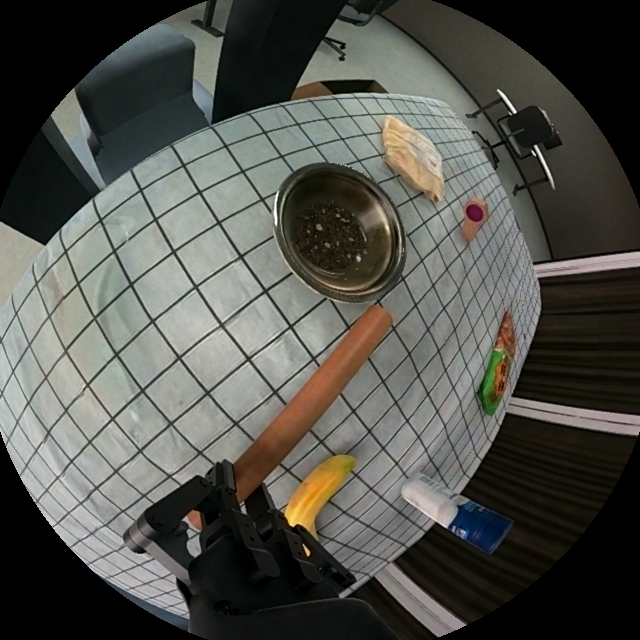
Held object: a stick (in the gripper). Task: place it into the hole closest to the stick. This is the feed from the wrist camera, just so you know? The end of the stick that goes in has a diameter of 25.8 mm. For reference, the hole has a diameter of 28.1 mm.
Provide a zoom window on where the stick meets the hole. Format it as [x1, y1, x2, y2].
[250, 170, 500, 420]
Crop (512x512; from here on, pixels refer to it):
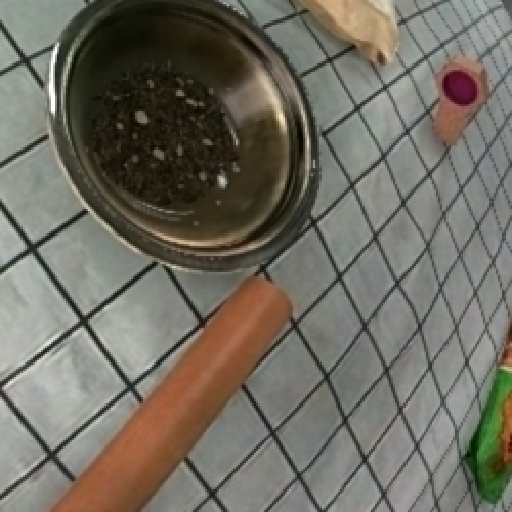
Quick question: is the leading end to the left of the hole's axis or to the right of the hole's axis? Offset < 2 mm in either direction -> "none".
left
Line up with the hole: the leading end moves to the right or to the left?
right
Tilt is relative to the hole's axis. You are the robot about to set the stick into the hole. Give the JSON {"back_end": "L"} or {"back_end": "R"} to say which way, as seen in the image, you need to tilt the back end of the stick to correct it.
{"back_end": "L"}
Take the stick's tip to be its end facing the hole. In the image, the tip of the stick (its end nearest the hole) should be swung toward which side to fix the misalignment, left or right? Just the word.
right
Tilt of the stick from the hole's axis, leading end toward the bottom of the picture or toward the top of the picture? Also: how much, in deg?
up, 1°
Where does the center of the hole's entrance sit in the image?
(459, 88)
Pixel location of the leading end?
(267, 297)
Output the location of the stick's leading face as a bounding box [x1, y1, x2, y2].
[242, 275, 293, 318]
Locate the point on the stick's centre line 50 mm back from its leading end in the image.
(198, 386)
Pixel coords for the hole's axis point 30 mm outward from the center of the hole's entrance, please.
(449, 102)
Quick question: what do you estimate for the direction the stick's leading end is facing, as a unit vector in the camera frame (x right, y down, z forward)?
[0.63, -0.70, 0.33]
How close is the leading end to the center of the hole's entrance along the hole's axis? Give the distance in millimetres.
Can't tell exactly from this far: about 220 to 261 mm. A closer look would help.
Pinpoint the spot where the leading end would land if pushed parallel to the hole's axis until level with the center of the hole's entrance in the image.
(451, 83)
